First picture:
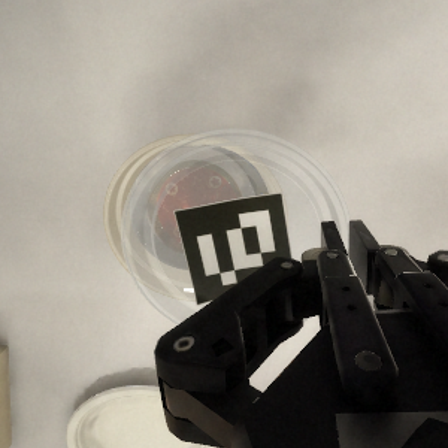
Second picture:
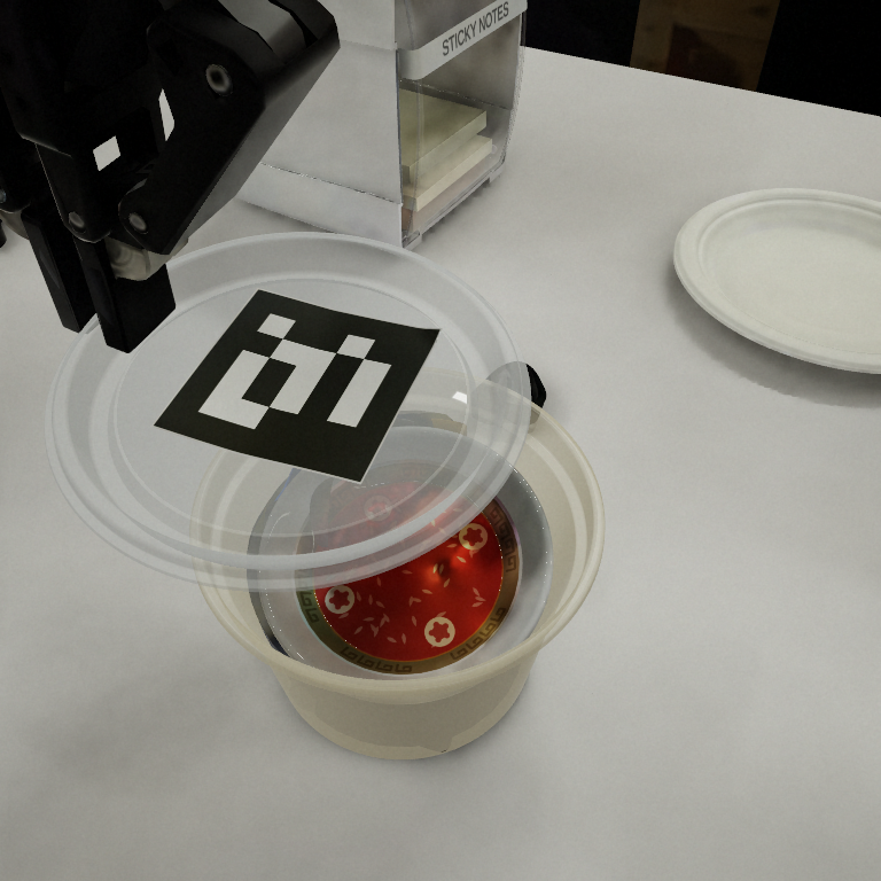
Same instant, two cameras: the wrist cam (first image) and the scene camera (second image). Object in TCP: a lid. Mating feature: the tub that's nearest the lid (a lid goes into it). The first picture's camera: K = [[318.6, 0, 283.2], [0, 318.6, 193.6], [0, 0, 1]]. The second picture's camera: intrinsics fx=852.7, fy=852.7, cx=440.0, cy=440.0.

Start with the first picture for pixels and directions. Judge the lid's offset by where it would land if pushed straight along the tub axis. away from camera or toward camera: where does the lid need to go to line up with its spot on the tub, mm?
away from camera, 11.7 mm

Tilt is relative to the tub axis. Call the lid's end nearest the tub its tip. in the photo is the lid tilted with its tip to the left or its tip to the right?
right

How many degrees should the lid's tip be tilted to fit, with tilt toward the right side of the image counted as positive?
-4°

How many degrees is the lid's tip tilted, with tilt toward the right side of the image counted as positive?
4°

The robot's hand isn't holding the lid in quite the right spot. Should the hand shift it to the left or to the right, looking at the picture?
It should shift it to the left.
